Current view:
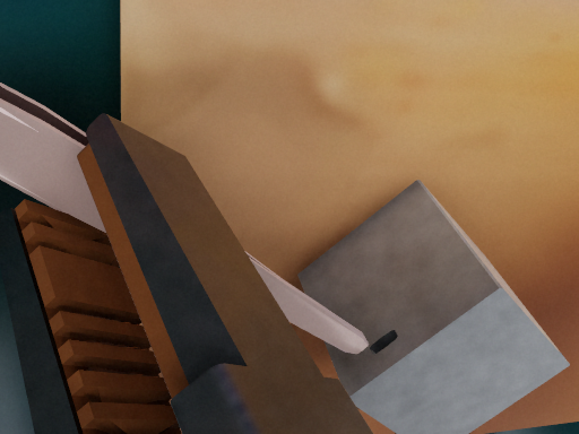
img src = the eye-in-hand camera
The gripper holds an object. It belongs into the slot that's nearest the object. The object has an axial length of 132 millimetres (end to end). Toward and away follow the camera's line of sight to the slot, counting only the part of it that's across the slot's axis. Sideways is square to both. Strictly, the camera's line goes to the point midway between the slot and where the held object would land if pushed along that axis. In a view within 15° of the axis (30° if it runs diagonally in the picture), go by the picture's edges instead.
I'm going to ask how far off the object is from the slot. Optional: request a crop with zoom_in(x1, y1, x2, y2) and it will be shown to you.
zoom_in(290, 250, 460, 420)
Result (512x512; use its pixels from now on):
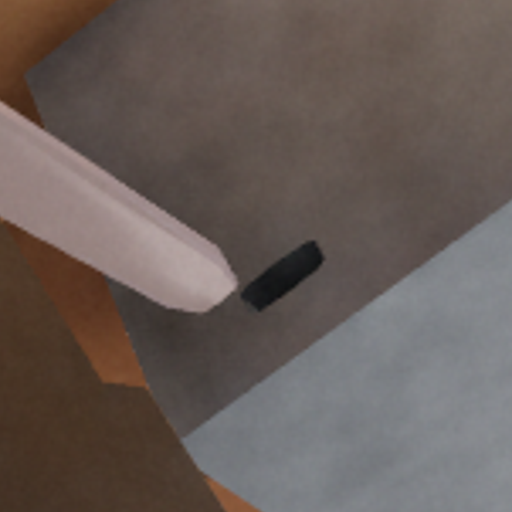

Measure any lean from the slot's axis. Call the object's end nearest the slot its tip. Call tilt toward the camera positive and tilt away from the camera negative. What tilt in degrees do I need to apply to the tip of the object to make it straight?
+5°

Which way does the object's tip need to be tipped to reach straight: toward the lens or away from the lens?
Toward the lens, by 5°.

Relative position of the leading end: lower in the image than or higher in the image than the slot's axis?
lower

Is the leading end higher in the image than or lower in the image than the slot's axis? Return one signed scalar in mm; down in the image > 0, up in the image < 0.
3.7

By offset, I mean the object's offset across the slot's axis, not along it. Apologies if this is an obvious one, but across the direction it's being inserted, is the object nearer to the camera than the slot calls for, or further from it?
further

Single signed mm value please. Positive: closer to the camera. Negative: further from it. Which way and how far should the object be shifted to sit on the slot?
0.9

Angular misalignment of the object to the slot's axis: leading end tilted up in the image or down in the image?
up

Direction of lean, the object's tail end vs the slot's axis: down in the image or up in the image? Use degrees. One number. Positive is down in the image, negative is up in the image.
4
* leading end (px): (214, 291)
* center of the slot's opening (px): (282, 277)
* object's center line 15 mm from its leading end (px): (91, 216)
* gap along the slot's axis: 3.7 mm
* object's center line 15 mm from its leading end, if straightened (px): (91, 194)
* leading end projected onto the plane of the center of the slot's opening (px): (242, 312)
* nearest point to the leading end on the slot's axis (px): (254, 255)
